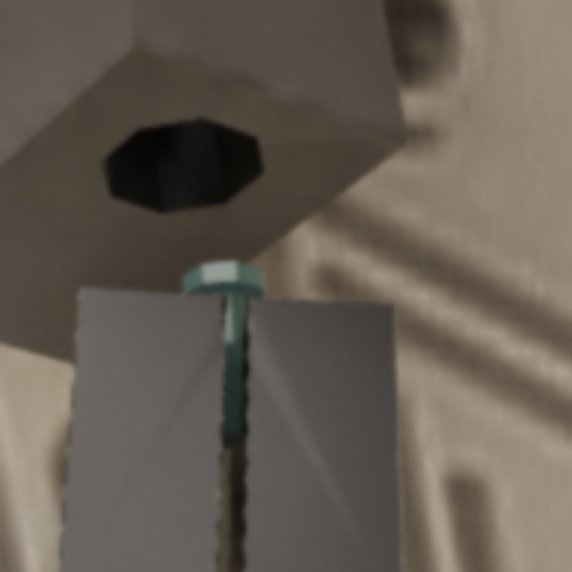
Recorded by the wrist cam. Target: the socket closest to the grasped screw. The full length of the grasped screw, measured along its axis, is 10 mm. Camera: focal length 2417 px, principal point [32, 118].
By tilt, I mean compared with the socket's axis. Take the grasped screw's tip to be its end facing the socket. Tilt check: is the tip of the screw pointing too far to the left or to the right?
right
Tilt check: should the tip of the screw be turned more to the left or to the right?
left
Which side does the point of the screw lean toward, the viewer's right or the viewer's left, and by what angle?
The viewer's right, 4°
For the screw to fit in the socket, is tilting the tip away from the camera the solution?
Yes
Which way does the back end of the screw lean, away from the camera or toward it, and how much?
Away from the camera, 5 degrees.
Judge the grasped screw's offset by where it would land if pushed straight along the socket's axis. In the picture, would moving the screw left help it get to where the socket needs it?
Yes
